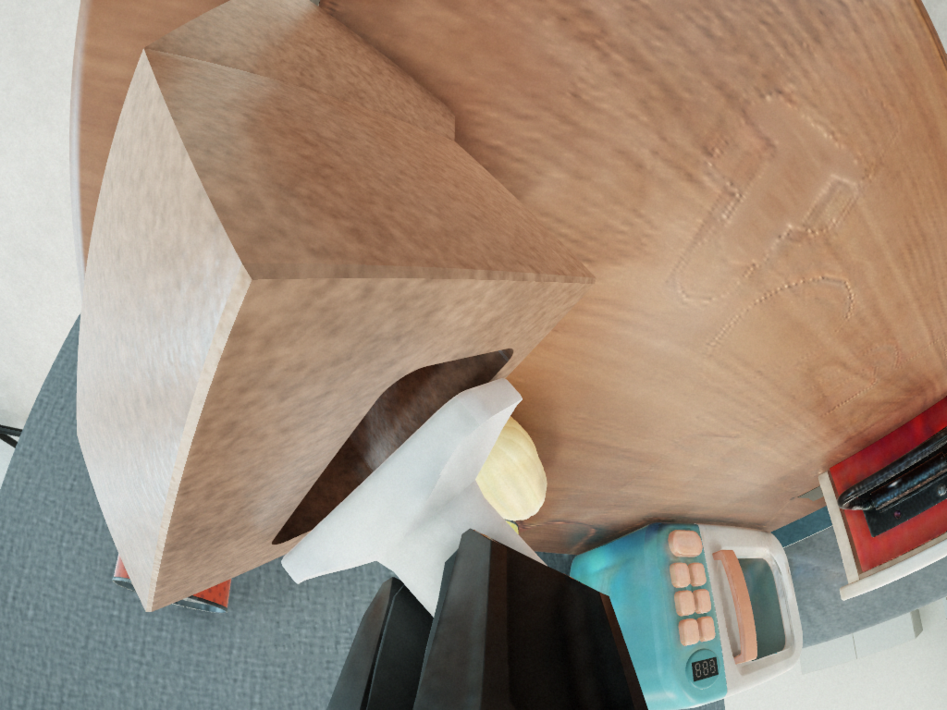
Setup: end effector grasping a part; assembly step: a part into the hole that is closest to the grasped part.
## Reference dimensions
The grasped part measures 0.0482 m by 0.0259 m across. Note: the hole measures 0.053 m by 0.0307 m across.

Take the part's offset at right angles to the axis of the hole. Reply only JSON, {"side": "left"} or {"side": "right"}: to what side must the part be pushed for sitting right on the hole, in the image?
{"side": "right"}
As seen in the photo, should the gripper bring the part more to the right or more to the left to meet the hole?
It should bring it more to the right.
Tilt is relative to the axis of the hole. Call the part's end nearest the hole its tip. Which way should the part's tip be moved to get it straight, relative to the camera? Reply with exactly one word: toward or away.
away
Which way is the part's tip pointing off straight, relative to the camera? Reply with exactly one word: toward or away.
toward
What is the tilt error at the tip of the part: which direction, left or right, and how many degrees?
Left, 4°
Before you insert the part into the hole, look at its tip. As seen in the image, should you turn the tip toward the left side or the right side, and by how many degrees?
The right side, 4 degrees
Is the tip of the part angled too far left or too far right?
Too far left
